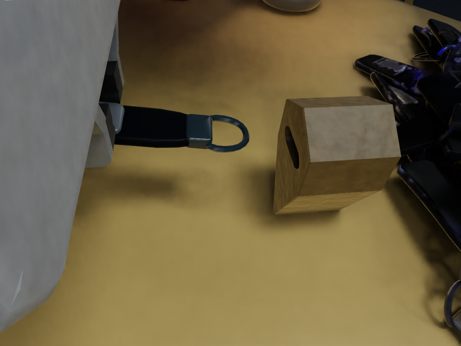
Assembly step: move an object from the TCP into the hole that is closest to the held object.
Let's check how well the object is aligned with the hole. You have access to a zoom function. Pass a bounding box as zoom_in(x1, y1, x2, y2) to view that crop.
zoom_in(100, 20, 360, 280)
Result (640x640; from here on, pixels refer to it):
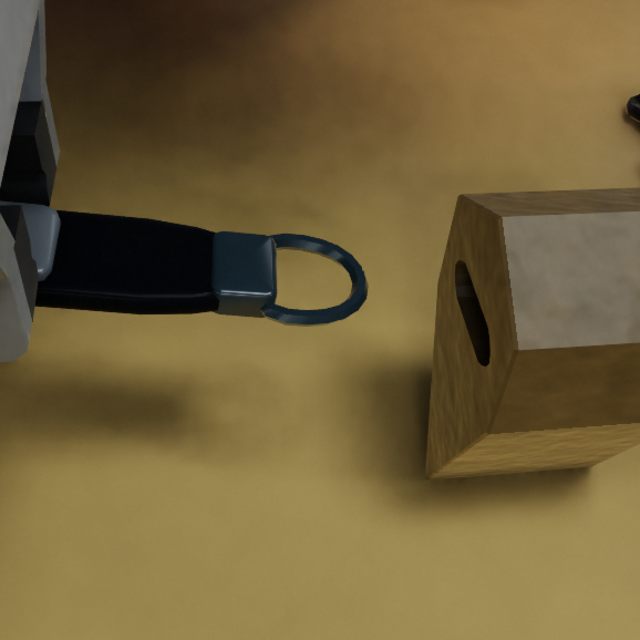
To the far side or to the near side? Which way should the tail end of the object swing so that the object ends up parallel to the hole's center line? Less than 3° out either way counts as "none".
none
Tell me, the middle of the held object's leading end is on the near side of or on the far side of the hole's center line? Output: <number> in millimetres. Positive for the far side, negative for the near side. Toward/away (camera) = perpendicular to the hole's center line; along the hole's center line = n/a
4.4
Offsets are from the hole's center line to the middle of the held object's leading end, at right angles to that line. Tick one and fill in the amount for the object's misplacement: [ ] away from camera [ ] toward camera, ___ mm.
Away from camera, 4.4 mm
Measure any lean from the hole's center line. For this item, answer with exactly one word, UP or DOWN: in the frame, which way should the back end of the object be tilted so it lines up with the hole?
DOWN
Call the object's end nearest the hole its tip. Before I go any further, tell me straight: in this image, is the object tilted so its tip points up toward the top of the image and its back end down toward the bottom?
No
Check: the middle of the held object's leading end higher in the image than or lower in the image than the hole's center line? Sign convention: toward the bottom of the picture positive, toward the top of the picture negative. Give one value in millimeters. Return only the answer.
-5.5
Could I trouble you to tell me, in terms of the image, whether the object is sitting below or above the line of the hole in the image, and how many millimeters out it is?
Above, 5.5 mm
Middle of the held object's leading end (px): (368, 284)
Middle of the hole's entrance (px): (471, 311)
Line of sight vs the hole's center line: 72°
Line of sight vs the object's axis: 79°
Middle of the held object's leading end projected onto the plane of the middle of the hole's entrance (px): (462, 280)
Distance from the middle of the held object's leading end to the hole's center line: 7.0 mm
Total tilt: 8°
